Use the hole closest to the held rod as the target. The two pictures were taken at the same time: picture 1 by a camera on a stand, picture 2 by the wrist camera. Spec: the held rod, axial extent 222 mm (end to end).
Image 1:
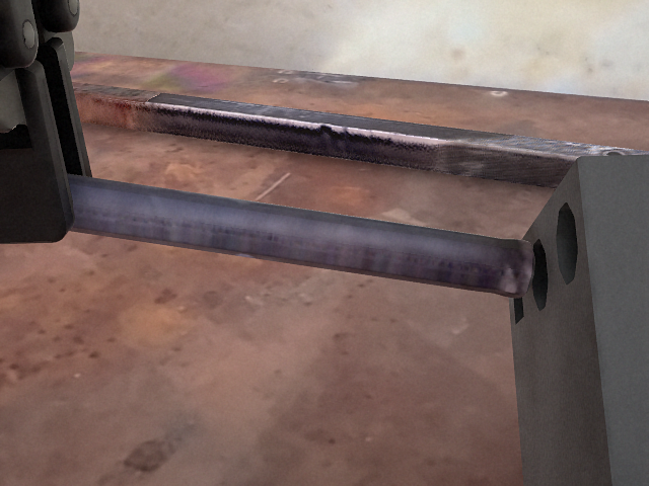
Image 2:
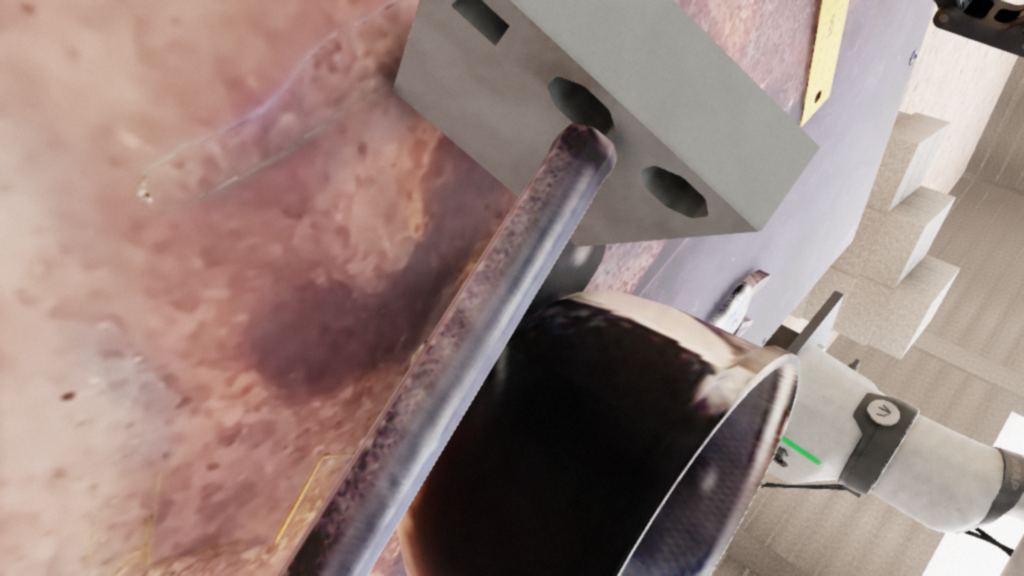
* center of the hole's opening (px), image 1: (539, 274)
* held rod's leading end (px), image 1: (530, 270)
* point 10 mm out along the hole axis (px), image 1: (494, 276)
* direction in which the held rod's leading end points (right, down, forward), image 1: [0.99, 0.15, 0.00]
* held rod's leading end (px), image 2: (591, 140)
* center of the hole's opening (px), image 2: (581, 108)
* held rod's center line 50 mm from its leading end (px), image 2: (456, 358)
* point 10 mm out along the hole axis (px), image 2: (550, 147)
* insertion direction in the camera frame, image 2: [0.60, -0.79, 0.13]
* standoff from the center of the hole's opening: 3.2 mm
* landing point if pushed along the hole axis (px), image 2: (601, 128)
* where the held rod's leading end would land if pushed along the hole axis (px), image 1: (544, 270)
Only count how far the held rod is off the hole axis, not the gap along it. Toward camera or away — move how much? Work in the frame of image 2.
1.3 mm toward the camera.
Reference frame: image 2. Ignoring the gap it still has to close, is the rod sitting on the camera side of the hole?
No
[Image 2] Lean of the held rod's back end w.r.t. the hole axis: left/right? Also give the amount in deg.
right, 5°
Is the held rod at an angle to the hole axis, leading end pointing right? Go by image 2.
no
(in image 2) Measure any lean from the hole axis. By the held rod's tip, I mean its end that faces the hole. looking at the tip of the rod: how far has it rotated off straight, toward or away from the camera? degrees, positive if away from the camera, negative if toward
+9°
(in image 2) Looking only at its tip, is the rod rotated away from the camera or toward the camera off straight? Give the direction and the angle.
Away from the camera, 9°
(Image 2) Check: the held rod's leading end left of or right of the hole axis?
right
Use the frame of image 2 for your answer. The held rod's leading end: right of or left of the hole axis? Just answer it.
right
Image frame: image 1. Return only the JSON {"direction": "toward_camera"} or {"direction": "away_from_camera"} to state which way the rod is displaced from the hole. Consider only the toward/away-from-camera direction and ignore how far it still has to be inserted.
{"direction": "toward_camera"}
